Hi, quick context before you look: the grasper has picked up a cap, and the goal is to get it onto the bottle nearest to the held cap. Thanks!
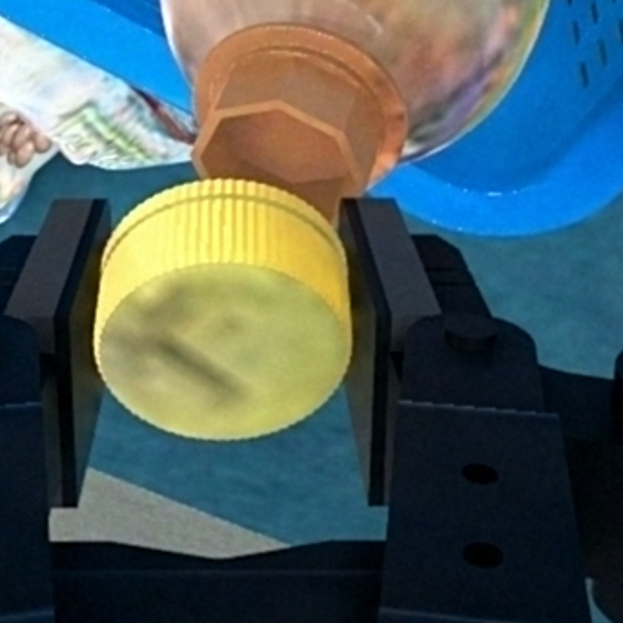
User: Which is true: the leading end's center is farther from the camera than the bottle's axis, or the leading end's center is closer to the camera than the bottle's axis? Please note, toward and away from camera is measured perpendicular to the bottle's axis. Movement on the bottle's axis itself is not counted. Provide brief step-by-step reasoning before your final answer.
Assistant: Leading end at [224, 276], bottle at [276, 171]
Gap along the axis ≈ 22.3 mm
Pushed straight on, it lands at [268, 161]
Its miss has a component of 7.3 px closer to the camera
Scale that way ≈ 5.3 px/mm
Offset = 7.3 / 5.3 = 1.4 mm
Answer: closer

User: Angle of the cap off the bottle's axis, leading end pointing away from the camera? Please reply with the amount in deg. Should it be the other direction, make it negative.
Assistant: 9

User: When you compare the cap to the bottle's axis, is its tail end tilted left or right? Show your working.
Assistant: Leading end at [224, 276]
10 mm back along its center line: [224, 333]
If it were straight, that would be at [201, 336]
The difference has a component of 20.5 px right
At about 8.54 px/mm, that's 20.5 / 8.54 = 2.4 mm
Its tail end leans asin(2.4 / 10) = 14° that way, so its leading end points left
Answer: right
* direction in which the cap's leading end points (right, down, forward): [-0.01, -0.58, 0.82]
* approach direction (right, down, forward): [0.26, -0.63, 0.73]
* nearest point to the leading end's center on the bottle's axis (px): [233, 287]
